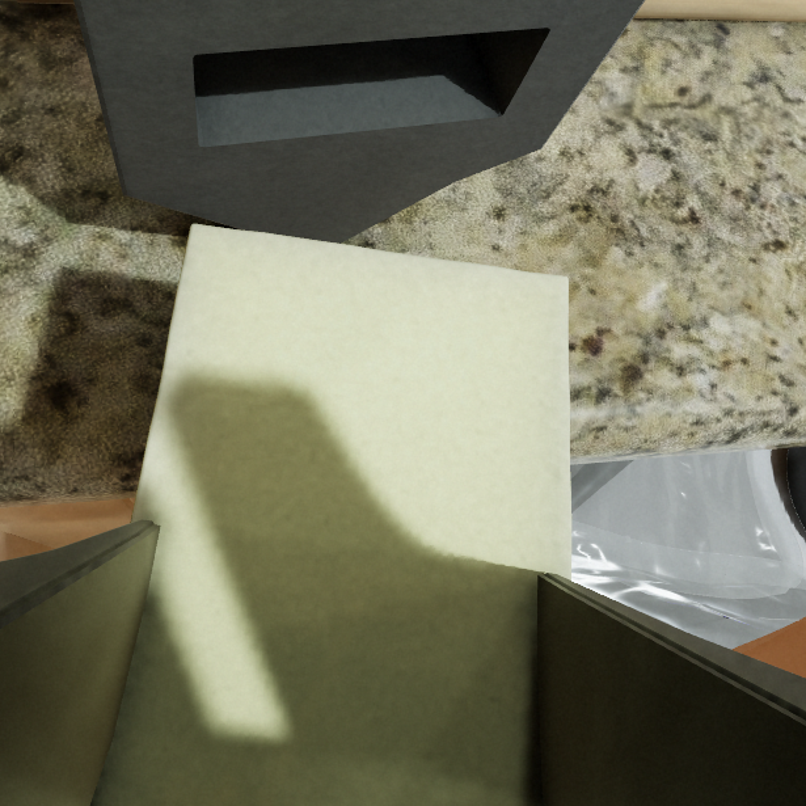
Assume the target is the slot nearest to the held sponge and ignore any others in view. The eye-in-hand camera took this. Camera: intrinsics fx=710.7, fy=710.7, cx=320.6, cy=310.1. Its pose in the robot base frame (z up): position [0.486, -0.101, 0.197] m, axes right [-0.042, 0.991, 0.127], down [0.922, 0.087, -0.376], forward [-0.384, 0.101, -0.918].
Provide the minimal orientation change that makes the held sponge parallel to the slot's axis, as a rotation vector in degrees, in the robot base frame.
[0, -2, 19]

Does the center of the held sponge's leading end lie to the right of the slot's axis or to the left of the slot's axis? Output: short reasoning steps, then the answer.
Leading end at (372,274), slot at (368,90)
Gap along the axis ≈ 41.4 mm
Pushed straight in, it lands at (327,98)
Its miss has a component of 41.6 px to the left
Scale that way ≈ 4.78 px/mm
Offset = 41.6 / 4.78 = 8.7 mm
=> Left

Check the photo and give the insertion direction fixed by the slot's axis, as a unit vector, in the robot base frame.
[-0.97, -0.25, 0.00]

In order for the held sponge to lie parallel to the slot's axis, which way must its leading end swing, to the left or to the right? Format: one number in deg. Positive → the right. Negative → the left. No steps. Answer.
-18

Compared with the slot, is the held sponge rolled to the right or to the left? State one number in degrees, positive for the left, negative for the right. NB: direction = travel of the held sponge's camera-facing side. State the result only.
3

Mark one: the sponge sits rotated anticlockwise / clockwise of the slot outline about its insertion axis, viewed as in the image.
anticlockwise

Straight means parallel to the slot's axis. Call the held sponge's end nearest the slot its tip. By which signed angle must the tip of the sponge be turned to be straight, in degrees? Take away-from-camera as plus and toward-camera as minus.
-4°

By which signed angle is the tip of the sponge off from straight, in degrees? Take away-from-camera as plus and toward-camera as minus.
+4°

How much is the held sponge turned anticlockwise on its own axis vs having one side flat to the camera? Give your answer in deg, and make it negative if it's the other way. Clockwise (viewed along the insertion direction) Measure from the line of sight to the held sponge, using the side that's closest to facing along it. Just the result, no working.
-6

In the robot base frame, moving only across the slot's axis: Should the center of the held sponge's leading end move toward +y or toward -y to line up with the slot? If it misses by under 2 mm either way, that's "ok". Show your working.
Move to the right ≈ 8.7 mm, along [-0.23, 0.92, 0.32]
Move away from the viewer ≈ 1.2 mm, along [-0.08, 0.31, -0.95]
y: 8.7 × 0.92 + 1.2 × 0.31 = 8.4 mm
=> +y

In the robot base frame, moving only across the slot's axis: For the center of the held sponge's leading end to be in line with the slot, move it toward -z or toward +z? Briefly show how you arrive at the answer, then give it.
Move to the right ≈ 8.7 mm, along [-0.23, 0.92, 0.32]
Move away from the viewer ≈ 1.2 mm, along [-0.08, 0.31, -0.95]
z: 8.7 × 0.32 + 1.2 × -0.95 = 1.6 mm
=> +z

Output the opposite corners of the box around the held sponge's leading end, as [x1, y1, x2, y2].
[190, 219, 570, 321]

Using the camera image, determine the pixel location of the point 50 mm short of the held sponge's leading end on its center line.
(343,549)

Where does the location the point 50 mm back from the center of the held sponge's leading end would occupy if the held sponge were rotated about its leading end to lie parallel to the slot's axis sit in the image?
(441,545)
